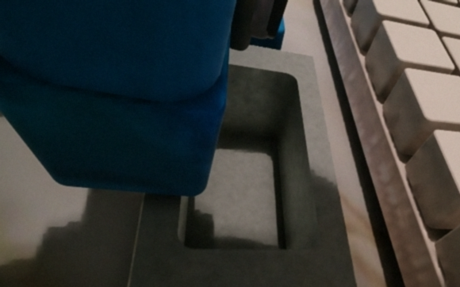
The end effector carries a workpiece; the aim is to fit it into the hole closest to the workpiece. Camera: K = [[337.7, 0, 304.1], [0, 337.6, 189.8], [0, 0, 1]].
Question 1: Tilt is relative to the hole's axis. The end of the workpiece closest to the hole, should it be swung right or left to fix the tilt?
It should be swung right.
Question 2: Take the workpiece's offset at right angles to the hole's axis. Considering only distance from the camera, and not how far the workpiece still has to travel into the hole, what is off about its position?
It is too far from the camera
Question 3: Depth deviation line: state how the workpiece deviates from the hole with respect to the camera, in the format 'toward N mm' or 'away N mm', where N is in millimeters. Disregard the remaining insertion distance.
away 12 mm
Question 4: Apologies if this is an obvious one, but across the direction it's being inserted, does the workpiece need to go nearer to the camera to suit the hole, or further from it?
nearer
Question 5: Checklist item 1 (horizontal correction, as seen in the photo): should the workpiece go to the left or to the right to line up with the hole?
Right
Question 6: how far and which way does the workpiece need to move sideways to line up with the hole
27 mm right
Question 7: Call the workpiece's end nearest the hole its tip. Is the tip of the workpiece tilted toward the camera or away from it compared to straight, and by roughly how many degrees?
Away from the camera, 14°
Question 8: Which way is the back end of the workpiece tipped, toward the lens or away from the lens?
Toward the lens
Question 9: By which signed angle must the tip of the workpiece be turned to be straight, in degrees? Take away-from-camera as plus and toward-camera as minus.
-14°
